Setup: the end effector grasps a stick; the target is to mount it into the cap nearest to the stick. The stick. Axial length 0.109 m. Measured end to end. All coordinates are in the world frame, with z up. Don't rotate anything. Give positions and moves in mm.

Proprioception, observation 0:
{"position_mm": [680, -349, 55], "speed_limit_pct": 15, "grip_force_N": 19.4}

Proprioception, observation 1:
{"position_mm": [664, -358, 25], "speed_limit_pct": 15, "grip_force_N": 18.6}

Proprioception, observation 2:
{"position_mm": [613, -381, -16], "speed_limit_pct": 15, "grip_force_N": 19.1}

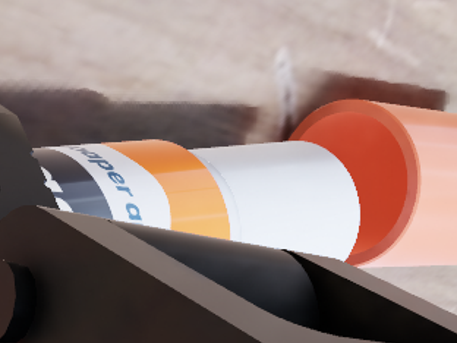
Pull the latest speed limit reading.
15%
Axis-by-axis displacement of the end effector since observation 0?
[-67, -32, -71]
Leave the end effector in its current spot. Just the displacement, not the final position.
[0, 0, 0]
